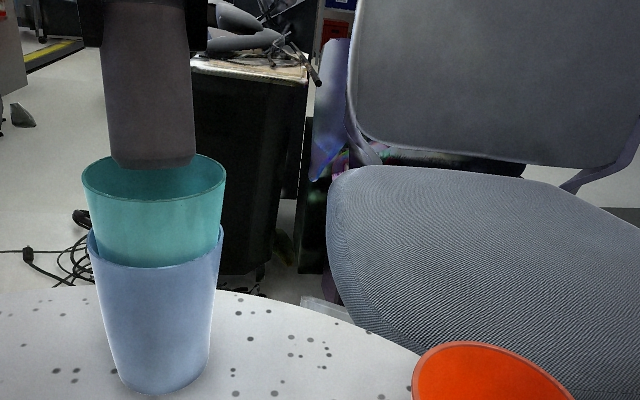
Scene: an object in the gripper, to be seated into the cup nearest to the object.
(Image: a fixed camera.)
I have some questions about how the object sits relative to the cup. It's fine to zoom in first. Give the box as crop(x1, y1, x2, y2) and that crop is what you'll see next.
crop(20, 0, 370, 350)
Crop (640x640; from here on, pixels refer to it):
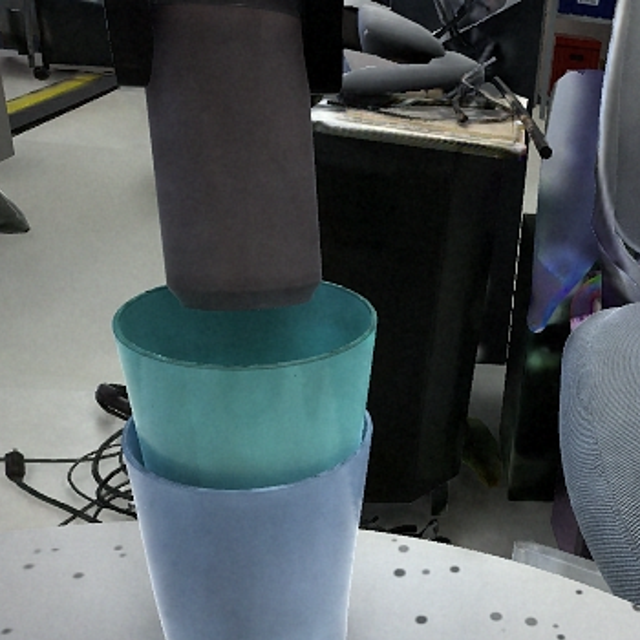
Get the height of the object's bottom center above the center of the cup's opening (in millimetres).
3.2 mm
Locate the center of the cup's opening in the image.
[251, 315]
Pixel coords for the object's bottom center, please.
[248, 301]
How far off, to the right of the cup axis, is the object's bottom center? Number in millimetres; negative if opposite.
-0.4
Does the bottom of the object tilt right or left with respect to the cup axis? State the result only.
right
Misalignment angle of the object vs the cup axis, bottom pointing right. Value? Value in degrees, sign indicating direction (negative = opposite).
2
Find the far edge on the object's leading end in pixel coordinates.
[248, 292]
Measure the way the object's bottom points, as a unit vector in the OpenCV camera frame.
[0.00, 0.97, 0.23]
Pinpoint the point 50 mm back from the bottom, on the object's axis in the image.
[224, 22]
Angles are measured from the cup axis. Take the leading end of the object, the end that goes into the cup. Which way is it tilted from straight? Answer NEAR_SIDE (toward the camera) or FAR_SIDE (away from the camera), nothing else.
NEAR_SIDE
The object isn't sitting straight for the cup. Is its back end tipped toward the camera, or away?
Away
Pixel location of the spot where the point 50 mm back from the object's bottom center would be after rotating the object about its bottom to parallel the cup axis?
[235, 20]
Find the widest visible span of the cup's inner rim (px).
252 px
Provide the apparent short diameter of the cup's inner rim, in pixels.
94 px
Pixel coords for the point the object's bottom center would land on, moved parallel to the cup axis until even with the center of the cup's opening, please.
[249, 316]
